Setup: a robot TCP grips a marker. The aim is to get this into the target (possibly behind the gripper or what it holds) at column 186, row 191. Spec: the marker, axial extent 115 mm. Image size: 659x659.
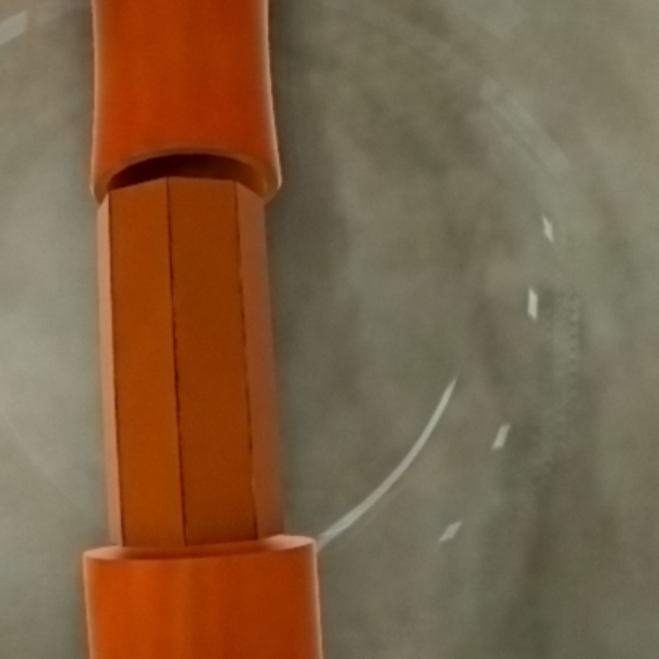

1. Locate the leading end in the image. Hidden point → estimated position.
x=179, y=205

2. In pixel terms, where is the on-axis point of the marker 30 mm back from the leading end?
x=200, y=584

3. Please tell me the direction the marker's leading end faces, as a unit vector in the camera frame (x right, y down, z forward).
[-0.06, -0.99, 0.11]

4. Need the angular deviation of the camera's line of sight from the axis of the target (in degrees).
64.6 degrees

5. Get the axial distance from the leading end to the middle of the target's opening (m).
0.005 m

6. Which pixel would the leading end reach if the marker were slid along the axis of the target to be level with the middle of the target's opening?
x=177, y=147

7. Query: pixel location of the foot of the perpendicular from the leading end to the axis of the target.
x=188, y=244

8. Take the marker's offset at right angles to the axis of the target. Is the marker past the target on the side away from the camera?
No

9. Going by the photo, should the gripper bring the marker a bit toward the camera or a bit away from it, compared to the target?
A bit away from the camera, 9 mm.

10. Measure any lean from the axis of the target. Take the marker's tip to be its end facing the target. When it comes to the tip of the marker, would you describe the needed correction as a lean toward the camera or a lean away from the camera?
Away

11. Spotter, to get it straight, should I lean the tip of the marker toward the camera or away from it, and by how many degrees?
Away from the camera, 5.9°
